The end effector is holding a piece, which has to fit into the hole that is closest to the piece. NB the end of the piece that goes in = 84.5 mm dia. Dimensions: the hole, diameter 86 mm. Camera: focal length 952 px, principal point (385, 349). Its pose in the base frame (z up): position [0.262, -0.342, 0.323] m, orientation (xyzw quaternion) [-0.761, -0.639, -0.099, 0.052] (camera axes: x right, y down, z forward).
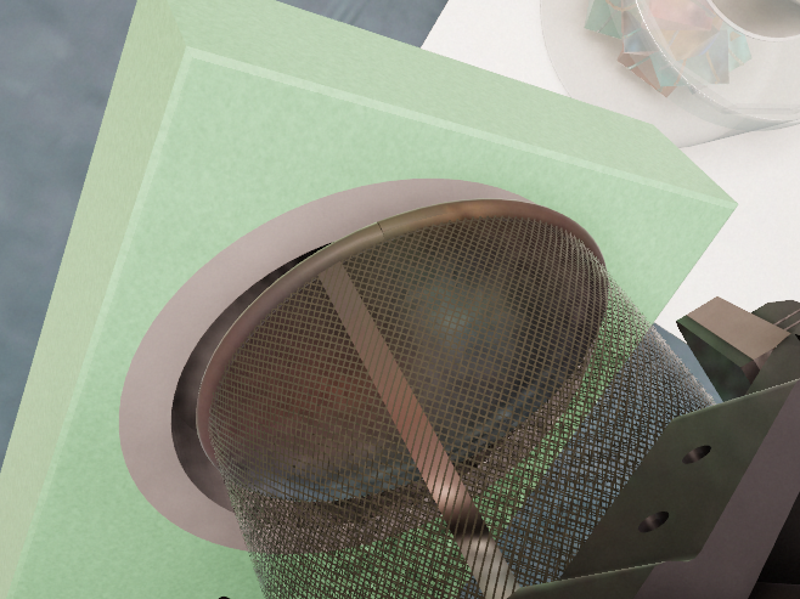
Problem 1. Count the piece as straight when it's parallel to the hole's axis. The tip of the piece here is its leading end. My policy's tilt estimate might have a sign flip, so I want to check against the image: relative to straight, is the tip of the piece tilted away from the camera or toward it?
The tip is tilted toward the camera.
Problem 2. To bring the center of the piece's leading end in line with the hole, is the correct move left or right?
left
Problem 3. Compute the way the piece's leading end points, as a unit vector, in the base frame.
[-0.73, -0.10, -0.67]
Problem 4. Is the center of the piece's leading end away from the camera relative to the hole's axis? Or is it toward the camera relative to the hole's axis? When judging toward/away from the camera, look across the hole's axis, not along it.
toward
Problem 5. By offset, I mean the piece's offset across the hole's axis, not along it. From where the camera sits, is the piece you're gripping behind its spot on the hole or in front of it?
In front
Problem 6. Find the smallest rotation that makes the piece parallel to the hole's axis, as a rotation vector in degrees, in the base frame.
[2, -8, -1]
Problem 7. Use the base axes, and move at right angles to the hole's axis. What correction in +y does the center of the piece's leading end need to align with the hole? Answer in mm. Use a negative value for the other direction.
-3.4
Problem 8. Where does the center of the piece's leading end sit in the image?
(408, 363)
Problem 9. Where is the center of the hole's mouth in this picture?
(374, 394)
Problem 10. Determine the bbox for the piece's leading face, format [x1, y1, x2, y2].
[194, 195, 601, 490]
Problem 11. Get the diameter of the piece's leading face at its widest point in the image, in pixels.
440
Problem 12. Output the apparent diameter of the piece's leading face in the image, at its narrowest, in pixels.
246
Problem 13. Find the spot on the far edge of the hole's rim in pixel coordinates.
(428, 496)
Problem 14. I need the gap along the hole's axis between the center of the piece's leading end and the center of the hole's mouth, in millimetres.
10.3
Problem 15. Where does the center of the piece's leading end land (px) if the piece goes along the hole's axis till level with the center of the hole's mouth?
(390, 330)
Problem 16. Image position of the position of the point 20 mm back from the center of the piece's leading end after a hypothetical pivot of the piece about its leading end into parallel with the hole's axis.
(446, 436)
